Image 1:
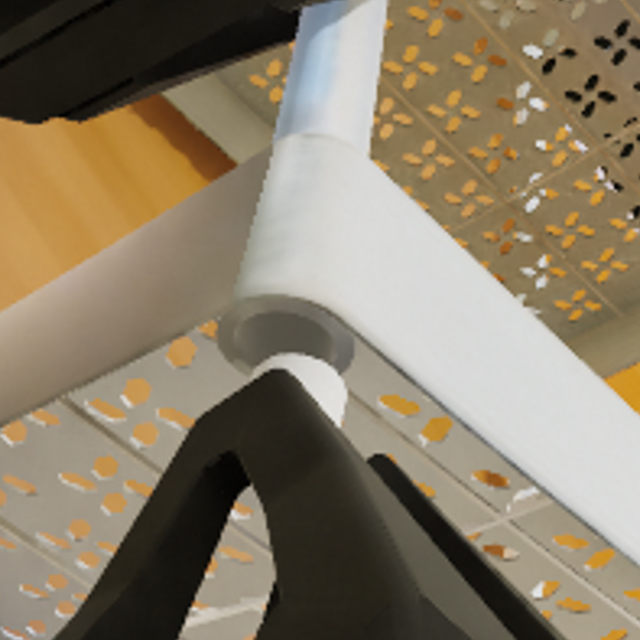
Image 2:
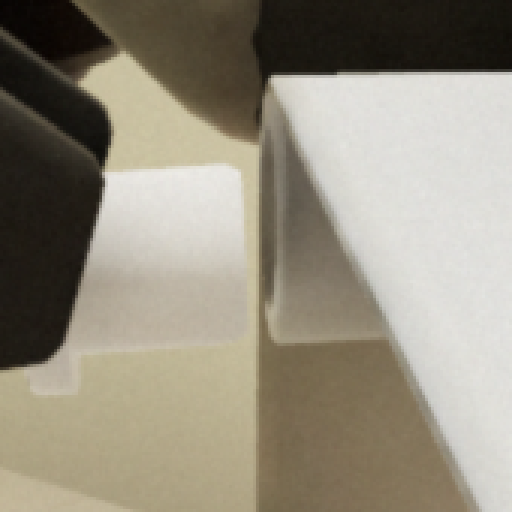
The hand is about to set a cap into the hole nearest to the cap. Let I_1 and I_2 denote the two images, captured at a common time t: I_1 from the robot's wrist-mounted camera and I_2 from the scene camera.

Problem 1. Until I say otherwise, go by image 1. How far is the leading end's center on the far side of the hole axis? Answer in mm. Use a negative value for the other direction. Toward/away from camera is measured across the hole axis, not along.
4
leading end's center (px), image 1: [300, 382]
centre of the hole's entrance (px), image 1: [284, 346]
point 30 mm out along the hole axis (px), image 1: [243, 534]
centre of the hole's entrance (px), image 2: [270, 218]
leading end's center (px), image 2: [244, 253]
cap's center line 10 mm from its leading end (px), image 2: [105, 263]
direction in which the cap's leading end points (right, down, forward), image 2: [0.98, -0.05, -0.21]
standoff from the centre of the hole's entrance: 2 mm
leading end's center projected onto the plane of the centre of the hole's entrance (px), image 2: [275, 251]
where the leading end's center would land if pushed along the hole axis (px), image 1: [302, 370]
